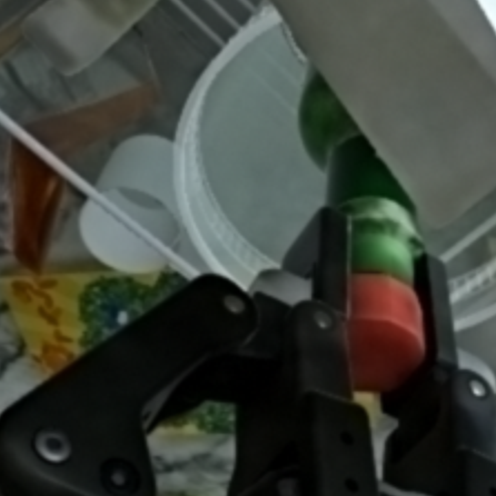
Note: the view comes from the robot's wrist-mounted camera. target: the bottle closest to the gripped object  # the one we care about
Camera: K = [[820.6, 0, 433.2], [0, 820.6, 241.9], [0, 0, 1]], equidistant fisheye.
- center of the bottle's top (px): (369, 305)
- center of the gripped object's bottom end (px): (368, 311)
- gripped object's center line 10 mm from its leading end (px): (368, 343)
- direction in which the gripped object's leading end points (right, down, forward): [-0.07, -0.61, 0.79]
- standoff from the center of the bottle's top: 4.1 mm
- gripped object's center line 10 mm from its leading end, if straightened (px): (368, 342)
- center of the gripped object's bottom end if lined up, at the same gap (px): (369, 317)
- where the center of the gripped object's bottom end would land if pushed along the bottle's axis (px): (368, 299)
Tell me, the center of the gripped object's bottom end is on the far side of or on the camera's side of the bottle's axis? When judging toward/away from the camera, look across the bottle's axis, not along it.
camera's side
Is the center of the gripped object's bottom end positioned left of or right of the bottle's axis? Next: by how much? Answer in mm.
left, 0.3 mm
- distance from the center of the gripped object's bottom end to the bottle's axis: 1.6 mm
